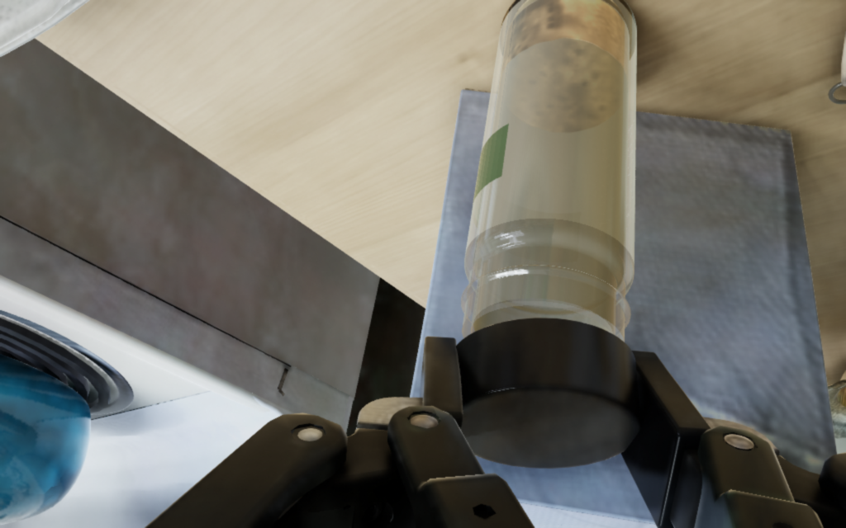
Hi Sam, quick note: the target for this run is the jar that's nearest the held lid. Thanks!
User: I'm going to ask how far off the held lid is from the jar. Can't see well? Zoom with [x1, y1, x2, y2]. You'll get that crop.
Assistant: [440, 258, 710, 528]
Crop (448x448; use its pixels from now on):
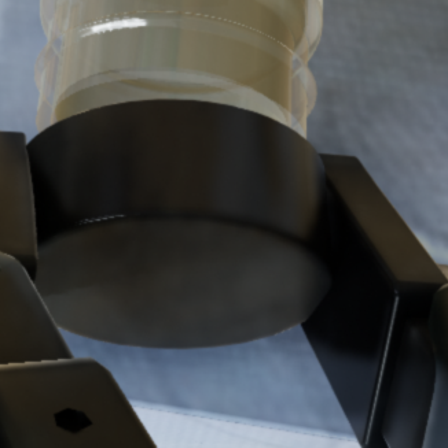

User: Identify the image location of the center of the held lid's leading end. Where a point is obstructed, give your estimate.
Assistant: [166, 181]

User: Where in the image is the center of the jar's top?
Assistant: [167, 137]

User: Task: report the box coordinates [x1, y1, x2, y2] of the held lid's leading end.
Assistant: [13, 96, 324, 250]

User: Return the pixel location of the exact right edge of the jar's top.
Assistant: [305, 150]

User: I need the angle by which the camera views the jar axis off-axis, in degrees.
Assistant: 64

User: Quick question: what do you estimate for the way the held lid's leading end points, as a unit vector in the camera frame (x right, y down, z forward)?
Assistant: [0.07, -0.79, 0.60]

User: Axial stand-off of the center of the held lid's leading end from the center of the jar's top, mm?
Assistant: 6 mm

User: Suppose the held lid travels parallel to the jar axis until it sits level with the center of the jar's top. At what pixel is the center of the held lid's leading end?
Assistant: [169, 143]

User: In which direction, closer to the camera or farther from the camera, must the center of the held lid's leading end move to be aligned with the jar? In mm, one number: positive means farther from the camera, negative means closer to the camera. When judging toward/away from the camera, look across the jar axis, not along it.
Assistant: -2

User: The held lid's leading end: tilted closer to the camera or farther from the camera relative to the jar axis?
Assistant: Farther

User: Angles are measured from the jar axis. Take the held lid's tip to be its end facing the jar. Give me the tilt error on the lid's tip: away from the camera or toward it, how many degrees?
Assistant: Away from the camera, 5°

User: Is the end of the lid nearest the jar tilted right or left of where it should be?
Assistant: left

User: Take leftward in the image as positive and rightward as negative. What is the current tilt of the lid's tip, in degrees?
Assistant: 5°
